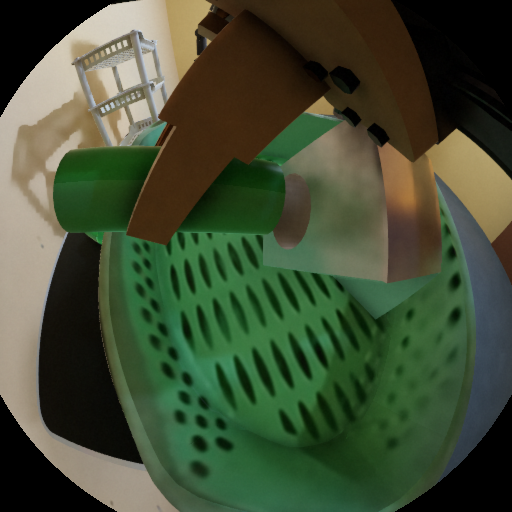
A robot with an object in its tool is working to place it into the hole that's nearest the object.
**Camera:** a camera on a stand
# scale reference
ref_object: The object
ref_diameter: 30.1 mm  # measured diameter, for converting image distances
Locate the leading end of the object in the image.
[265, 197]
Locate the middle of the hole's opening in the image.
[288, 211]
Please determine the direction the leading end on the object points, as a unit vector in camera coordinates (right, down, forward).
[0.91, 0.00, 0.41]
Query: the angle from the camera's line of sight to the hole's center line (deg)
60 degrees
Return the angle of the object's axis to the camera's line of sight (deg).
64 degrees
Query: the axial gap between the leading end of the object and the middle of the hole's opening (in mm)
11 mm
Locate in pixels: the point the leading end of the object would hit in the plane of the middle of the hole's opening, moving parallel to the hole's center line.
[288, 201]
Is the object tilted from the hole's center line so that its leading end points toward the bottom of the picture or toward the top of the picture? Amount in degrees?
Down, 1 degree
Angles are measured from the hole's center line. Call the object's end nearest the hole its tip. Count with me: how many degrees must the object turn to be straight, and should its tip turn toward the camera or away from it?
3 degrees, toward the camera.
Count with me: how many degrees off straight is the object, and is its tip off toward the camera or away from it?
3 degrees, away from the camera.
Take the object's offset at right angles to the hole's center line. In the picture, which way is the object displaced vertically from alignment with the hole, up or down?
Up
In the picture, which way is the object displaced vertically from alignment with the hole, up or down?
Up
